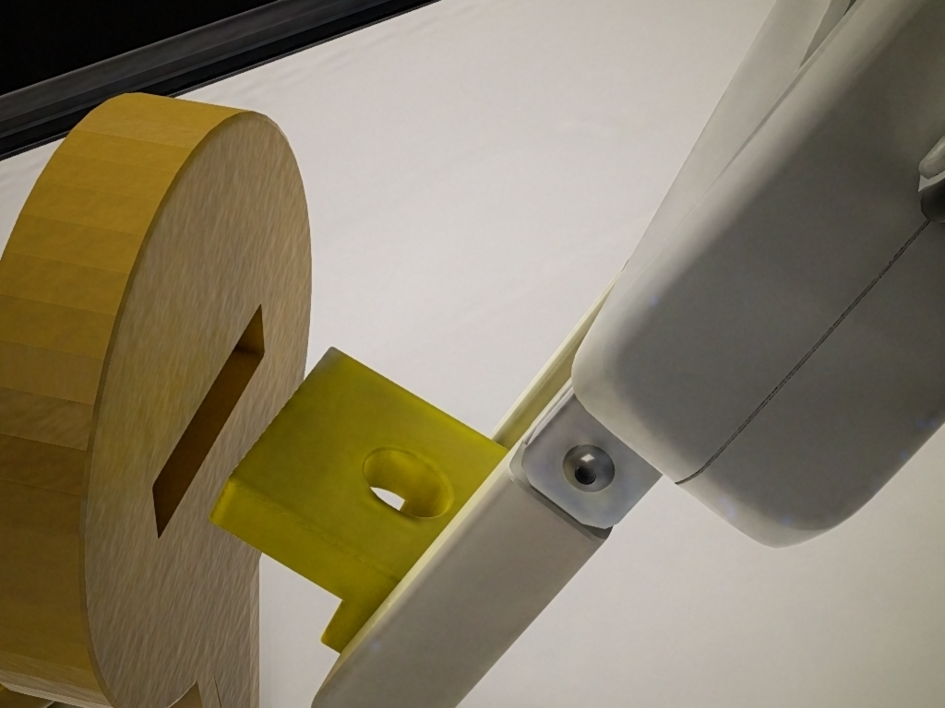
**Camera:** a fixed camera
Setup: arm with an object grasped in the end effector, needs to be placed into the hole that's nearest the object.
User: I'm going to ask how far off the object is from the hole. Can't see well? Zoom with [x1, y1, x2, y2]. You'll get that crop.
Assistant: [40, 190, 490, 640]
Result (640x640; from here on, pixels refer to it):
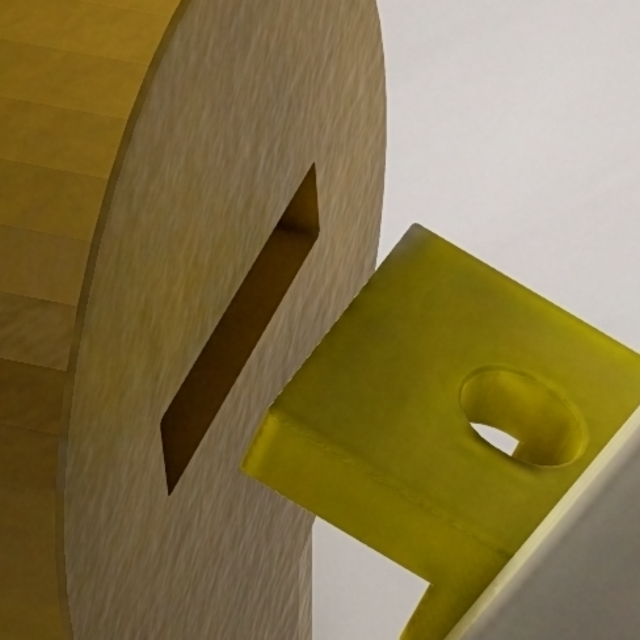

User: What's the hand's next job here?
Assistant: Swing the object's tail end 19 degrees toward the top of the picture and 11 degrees toward the viewer, pivoting on its leading end. Turn it 10 degrees anticlockwise, as seen from its tail end. Then guide it straight in.

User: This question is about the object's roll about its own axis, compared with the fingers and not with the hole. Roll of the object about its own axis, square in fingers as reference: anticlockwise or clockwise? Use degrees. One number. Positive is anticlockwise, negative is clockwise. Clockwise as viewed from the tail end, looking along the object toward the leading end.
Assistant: 1

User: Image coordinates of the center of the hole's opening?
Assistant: x=244, y=322

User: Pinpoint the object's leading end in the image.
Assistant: x=329, y=338

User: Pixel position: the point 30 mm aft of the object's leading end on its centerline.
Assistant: x=539, y=462

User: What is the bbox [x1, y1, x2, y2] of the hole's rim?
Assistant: [159, 159, 320, 498]

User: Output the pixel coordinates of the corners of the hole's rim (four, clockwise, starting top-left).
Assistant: x=314, y=159, x=320, y=233, x=168, y=498, x=159, y=421

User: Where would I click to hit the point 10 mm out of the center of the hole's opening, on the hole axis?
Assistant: x=320, y=337

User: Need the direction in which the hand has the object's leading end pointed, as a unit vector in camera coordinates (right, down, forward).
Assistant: [-0.86, -0.51, 0.03]

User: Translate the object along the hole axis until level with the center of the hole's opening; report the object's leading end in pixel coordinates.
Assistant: x=245, y=322

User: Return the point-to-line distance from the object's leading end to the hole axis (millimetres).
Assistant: 0.2 mm
